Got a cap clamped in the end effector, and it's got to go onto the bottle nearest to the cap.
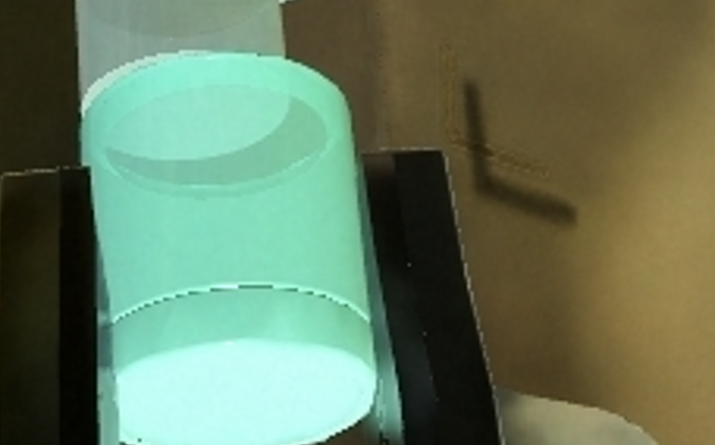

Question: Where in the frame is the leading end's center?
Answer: (215, 123)
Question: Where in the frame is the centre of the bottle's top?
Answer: (186, 108)
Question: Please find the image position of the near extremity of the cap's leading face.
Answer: (210, 49)
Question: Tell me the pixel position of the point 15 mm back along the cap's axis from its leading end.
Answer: (227, 283)
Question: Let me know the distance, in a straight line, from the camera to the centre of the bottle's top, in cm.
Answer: 16.6 cm
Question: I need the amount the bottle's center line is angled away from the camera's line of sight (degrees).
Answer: 59
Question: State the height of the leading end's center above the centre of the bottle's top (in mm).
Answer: 1.5
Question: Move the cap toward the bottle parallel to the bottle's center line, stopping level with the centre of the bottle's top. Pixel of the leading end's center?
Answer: (214, 108)
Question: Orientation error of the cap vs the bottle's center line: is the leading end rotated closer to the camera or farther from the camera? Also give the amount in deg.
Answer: 0°
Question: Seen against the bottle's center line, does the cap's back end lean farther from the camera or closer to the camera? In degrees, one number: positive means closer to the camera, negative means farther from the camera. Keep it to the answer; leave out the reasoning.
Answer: 0
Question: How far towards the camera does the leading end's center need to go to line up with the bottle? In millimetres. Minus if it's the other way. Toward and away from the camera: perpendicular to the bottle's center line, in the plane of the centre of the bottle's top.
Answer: +0.4
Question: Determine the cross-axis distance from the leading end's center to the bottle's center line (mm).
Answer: 2.4
